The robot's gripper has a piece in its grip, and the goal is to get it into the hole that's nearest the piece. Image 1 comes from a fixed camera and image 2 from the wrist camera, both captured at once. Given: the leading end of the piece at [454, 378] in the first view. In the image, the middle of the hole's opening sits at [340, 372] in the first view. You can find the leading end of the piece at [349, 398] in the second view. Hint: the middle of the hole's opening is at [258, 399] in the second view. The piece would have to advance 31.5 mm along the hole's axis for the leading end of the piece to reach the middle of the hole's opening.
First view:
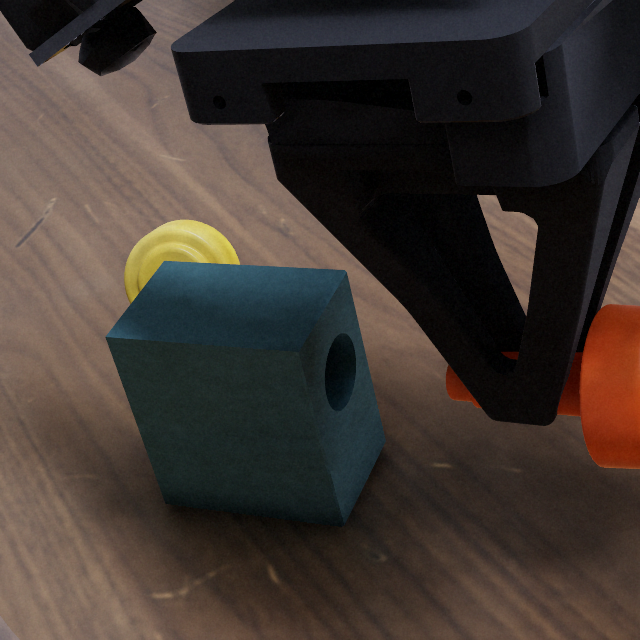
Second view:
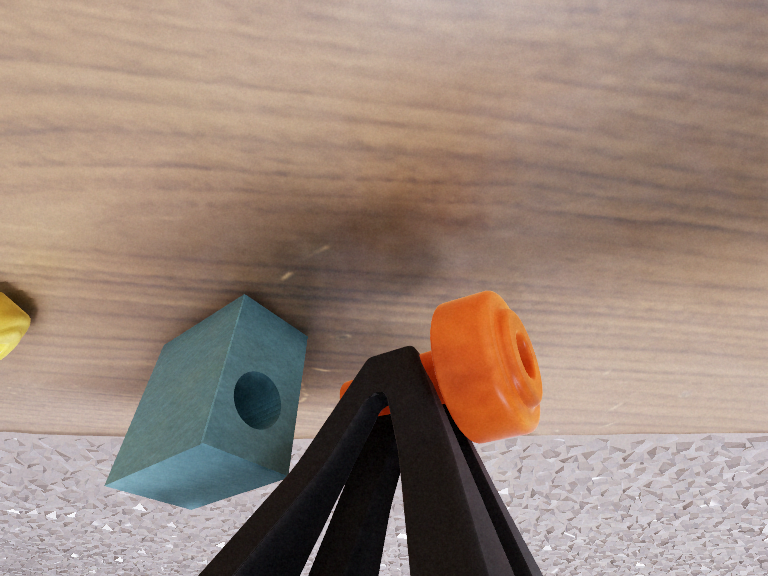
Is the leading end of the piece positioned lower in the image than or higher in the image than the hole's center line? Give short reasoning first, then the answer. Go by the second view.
Leading end at [349, 398], hole at [258, 399]
Gap along the axis ≈ 31.5 mm
Pushed straight in, it lands at [272, 430]
Its miss has a component of 33.6 px down in the image
Scale that way ≈ 3.25 px/mm
Offset = 33.6 / 3.25 = 10.3 mm
Final answer: Lower
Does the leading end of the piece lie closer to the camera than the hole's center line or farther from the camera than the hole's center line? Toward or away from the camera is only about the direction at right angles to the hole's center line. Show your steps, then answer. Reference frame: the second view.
The second view: leading end at [349, 398], hole at [258, 399]
The first view: leading end at [454, 378], hole at [340, 372]
Let g be the gap along the axis, d the offset away from the second view's camera, and s the offset downward in the second view
s ≈ 10.3 mm
In the second view it looks 22.2 mm out along the axis: 0.69 g + 0.72 d - 0.04 s = 22.2
In the first view it looks 24.9 mm out along the axis: 0.92 g - 0.07 d - 0.39 s = 24.9
Solving: g = 31.5 mm, d = 1.2 mm
Final answer: Farther
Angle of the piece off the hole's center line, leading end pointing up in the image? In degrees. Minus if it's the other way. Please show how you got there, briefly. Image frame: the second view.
Leading end at [349, 398]
50 mm back along its center line: [525, 354]
If it were straight, that would be at [516, 331]
The difference has a component of 25.1 px down in the image
At about 4.52 px/mm, that's 25.1 / 4.52 = 5.6 mm
Its tail end leans asin(5.6 / 50) = 6° that way, so its leading end points up in the image
Final answer: 6
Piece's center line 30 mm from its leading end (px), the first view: [585, 384]
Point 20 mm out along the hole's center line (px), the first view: [420, 378]
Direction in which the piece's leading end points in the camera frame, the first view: [-0.87, -0.02, 0.50]
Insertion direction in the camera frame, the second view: [-0.80, 0.42, 0.43]
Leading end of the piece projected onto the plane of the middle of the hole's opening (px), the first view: [323, 367]
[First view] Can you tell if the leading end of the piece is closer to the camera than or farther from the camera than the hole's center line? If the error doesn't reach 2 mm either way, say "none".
Closer
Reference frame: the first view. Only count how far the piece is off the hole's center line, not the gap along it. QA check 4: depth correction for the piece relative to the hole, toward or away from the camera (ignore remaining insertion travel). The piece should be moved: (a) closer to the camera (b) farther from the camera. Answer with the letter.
b
